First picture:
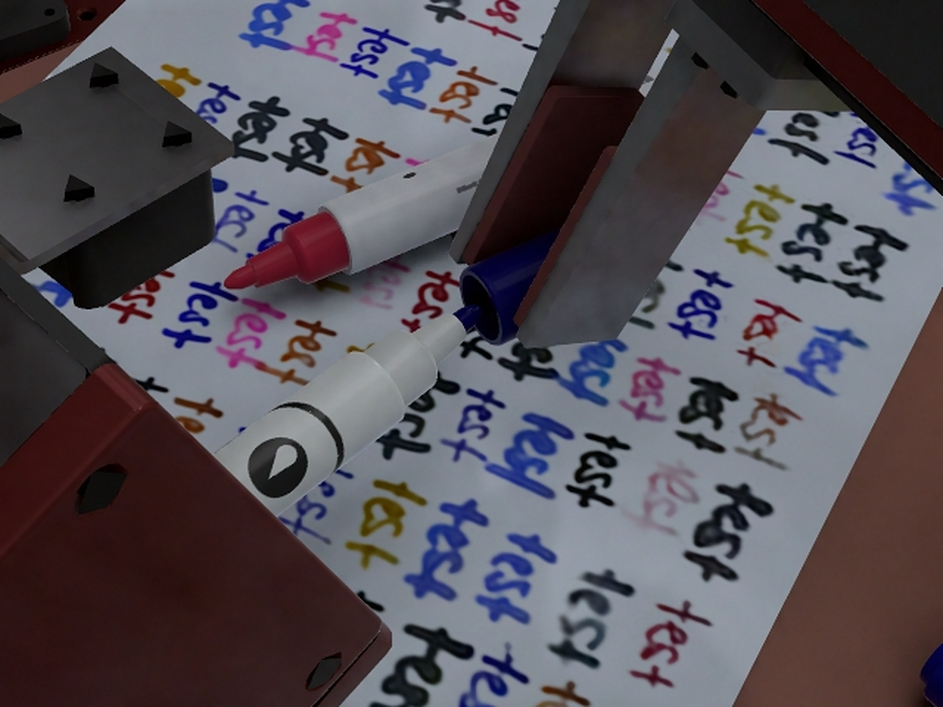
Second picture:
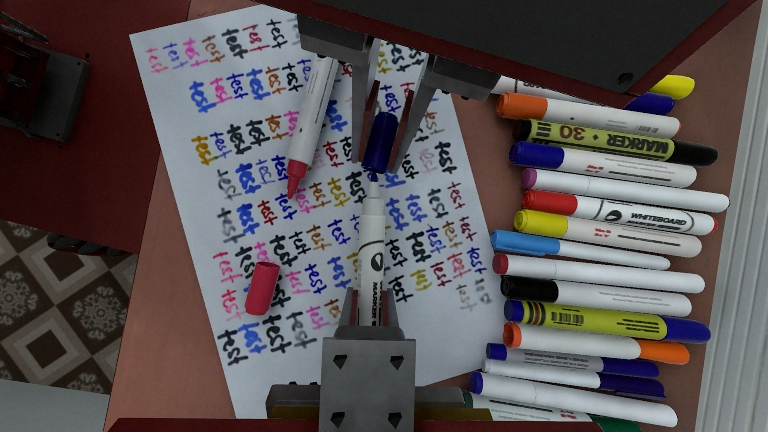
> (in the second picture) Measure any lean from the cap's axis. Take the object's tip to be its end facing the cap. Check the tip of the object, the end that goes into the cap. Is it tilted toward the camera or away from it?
Toward the camera
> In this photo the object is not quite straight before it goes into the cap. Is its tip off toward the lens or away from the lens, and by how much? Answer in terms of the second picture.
Toward the lens, 2.1°
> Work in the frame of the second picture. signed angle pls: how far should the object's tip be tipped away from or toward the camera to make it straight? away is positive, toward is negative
+2.1°
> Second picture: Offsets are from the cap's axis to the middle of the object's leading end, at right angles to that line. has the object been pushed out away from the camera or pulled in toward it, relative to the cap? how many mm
pulled in toward the camera, 1 mm
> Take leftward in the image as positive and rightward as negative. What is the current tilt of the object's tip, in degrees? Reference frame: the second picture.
12.8°
